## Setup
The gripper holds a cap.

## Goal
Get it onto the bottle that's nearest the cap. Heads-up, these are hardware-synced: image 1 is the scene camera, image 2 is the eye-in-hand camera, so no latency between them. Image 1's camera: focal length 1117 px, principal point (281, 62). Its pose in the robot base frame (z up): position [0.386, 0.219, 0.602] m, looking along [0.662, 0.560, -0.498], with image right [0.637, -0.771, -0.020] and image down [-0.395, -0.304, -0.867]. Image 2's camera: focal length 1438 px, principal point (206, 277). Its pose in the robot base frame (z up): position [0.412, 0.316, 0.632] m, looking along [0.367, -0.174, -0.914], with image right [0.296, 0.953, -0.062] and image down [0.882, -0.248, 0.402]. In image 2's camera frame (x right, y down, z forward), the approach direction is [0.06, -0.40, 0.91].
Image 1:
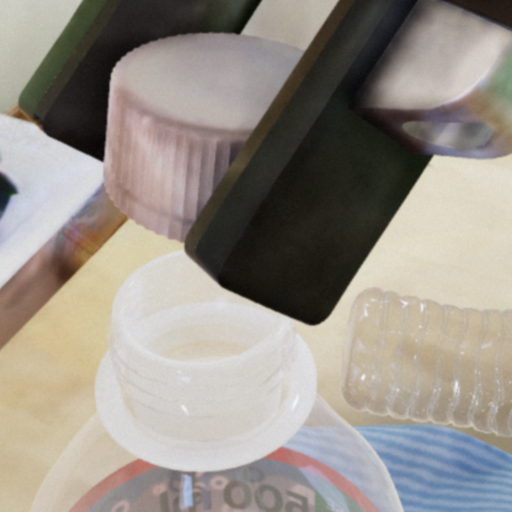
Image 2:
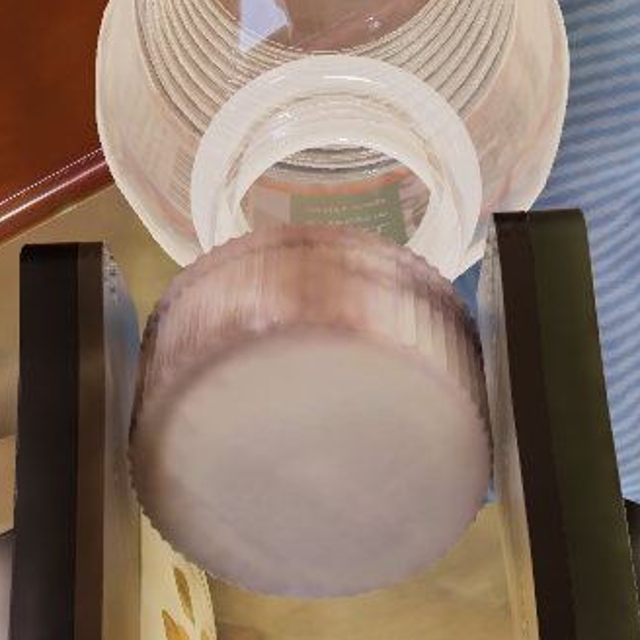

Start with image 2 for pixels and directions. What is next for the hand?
Swing the cap's tail end 8° to the near side, pivoting on its leading end. Shift the cap 3 mm right and 3 mm to the near side. Then guide it straight on.
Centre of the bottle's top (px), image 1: (201, 304)
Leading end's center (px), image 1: (222, 181)
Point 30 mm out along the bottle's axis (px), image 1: (188, 122)
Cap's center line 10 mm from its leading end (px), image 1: (229, 113)
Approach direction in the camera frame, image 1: [0.02, 0.87, 0.50]
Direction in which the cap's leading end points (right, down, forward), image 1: [-0.10, 0.90, 0.43]
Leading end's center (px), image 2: (309, 365)
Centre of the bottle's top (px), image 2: (337, 246)
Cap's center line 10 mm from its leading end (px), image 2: (309, 435)
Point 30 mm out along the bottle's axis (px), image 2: (344, 384)
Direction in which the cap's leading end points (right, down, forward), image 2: [0.06, -0.53, 0.85]
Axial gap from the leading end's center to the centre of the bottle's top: 21 mm
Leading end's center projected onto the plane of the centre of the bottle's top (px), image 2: (309, 271)
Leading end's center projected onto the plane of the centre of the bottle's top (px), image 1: (229, 307)
